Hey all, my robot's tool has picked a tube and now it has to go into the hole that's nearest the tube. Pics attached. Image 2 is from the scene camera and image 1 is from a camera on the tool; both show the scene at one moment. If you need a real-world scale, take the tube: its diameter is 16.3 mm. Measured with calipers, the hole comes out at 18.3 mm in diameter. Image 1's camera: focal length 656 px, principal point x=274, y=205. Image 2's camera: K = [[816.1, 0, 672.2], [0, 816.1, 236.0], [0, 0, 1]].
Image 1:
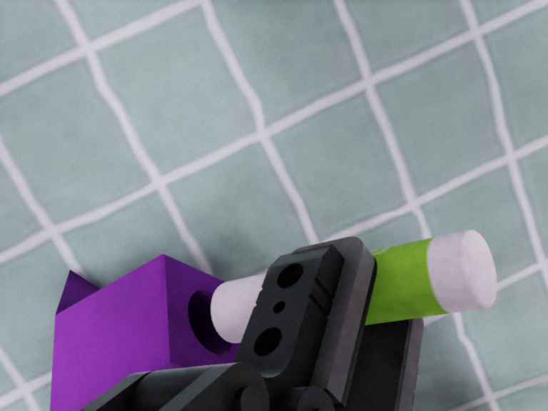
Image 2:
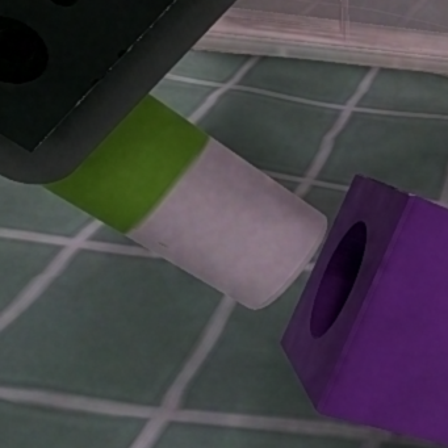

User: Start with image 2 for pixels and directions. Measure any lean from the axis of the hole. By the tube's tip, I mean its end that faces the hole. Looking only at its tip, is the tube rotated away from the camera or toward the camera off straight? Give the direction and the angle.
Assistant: Away from the camera, 3°

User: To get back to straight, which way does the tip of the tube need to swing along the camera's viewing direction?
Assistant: Toward the camera

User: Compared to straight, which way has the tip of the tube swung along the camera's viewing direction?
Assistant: Away from the camera

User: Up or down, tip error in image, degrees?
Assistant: Down 14°
